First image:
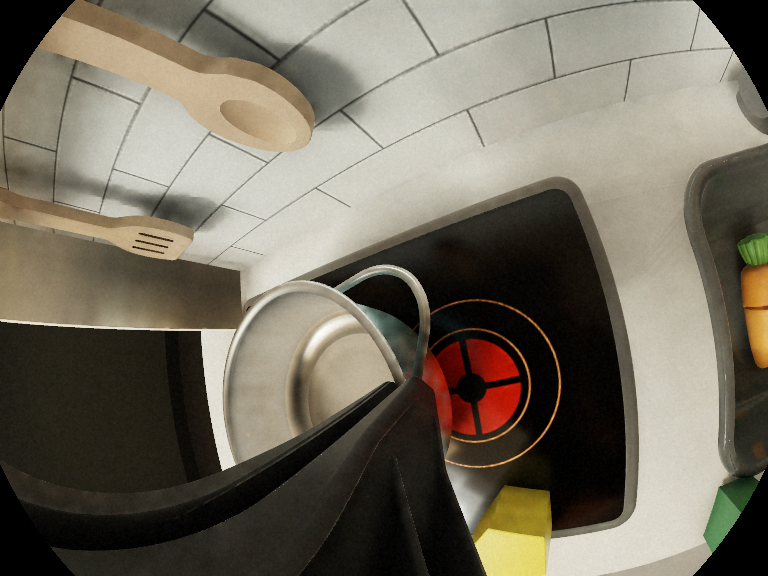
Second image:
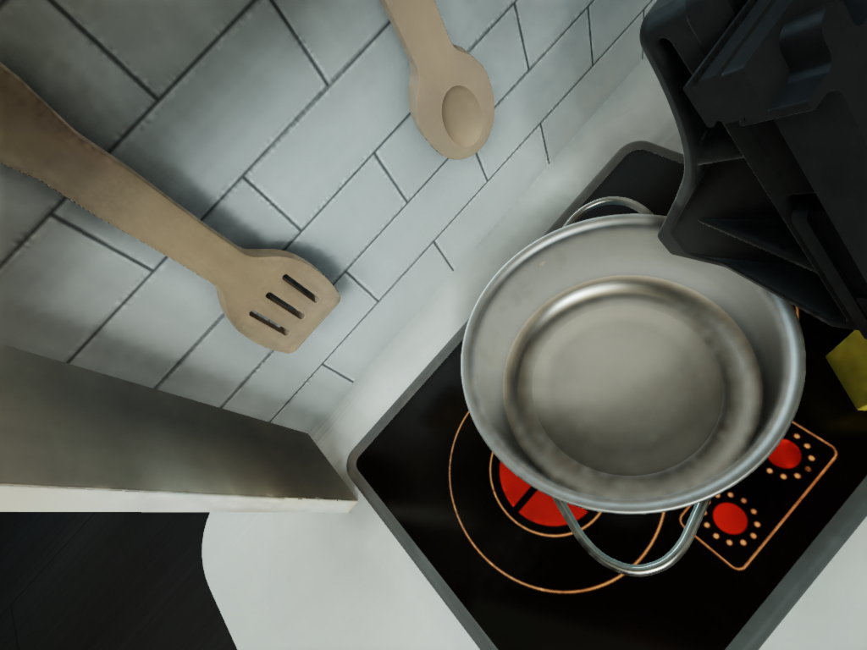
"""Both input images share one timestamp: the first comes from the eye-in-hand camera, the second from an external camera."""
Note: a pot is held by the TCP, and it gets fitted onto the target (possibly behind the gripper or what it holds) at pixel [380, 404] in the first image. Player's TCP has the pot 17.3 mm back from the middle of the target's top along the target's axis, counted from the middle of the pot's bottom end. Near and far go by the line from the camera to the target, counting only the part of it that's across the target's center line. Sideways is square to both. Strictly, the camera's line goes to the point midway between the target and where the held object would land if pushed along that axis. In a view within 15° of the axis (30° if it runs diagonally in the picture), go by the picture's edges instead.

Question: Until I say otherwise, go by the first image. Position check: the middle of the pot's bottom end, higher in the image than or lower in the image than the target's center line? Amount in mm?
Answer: higher, 2 mm

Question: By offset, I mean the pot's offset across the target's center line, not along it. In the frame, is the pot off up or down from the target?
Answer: up

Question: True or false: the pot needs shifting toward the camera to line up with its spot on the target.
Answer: True

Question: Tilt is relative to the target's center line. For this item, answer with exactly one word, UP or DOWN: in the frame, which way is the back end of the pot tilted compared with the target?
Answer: UP
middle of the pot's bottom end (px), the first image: [360, 408]
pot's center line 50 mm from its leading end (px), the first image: [289, 423]
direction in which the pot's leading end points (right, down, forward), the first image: [0.54, 0.18, 0.82]
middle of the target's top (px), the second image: [624, 393]
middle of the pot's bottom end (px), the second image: [619, 384]
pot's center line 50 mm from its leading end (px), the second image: [606, 346]
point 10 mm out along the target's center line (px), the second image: [624, 387]
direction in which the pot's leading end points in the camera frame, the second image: [0.43, 0.41, 0.81]
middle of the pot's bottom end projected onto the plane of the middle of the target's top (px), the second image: [619, 393]
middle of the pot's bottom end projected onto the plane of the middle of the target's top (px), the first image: [377, 402]

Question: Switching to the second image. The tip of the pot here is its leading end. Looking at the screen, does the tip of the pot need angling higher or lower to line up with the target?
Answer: Higher

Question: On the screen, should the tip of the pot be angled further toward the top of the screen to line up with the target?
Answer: Yes
